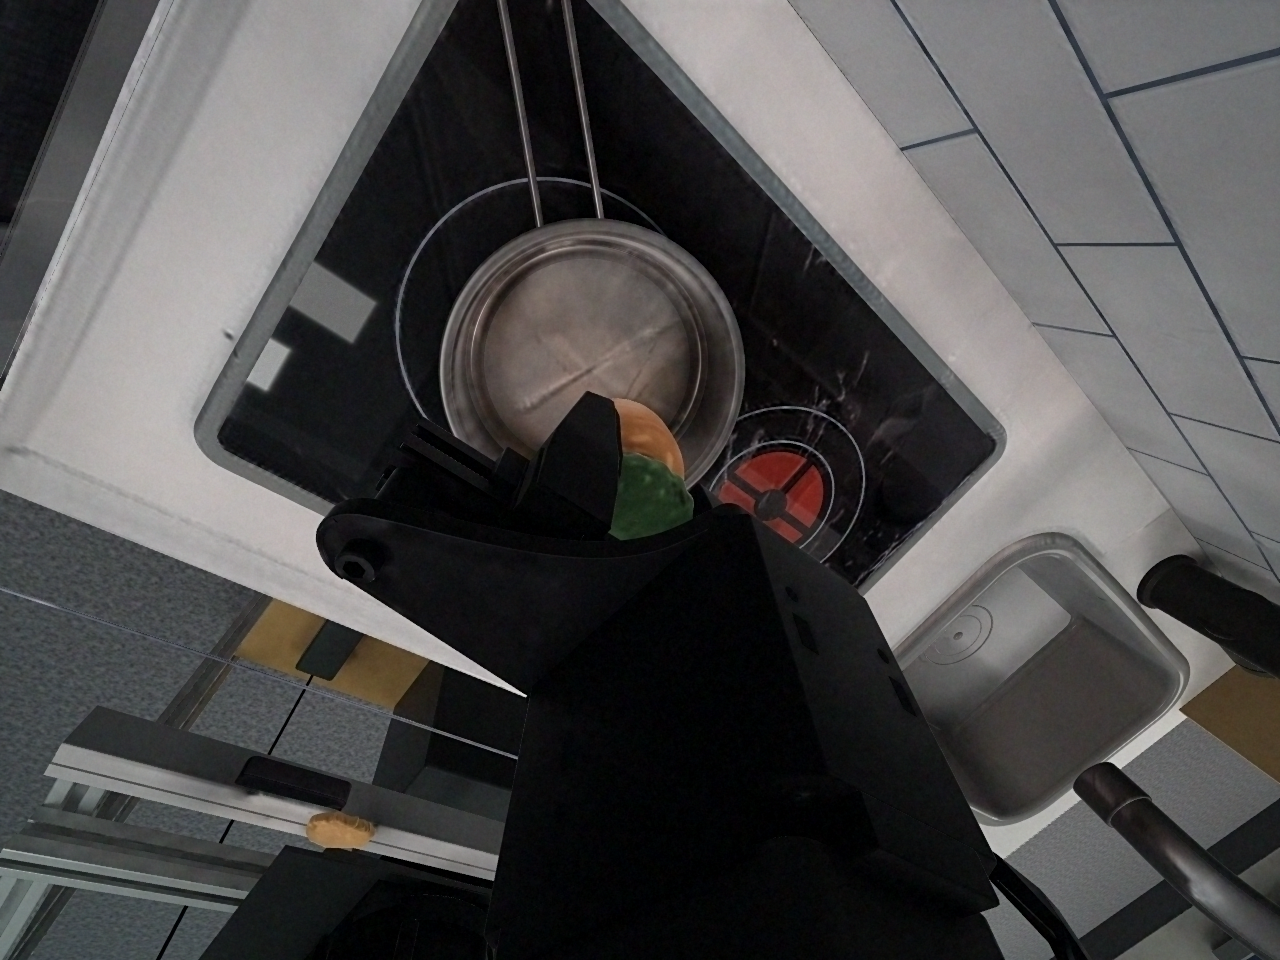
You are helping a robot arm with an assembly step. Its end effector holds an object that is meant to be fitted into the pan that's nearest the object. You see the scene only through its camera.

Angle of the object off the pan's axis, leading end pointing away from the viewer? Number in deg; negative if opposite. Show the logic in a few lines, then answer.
If it were straight, the object would be seen about 24° from end-on
It's seen about 22° from end-on
Its back end leans 24 - 22 = 2° toward the viewer, so its leading end points away from the viewer
So: 2
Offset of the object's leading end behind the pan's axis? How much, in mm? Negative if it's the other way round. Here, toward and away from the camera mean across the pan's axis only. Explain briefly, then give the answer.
Leading end at (615, 457), pan at (597, 389)
Gap along the axis ≈ 14.4 mm
Pushed straight in, it lands at (609, 441)
Its miss has a component of 52.6 px away from the viewer
Scale that way ≈ 2.95 px/mm
Offset = 52.6 / 2.95 = 17.8 mm
So: 17.8
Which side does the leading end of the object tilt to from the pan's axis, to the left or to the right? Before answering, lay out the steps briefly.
Leading end at (615, 457)
30 mm back along its center line: (626, 500)
If it were straight, that would be at (632, 501)
The difference has a component of 5.1 px to the left
At about 3.92 px/mm, that's 5.1 / 3.92 = 1.3 mm
Its back end leans asin(1.3 / 30) = 2° that way, so its leading end points to the right
So: right
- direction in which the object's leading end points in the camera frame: [-0.13, -0.40, 0.91]
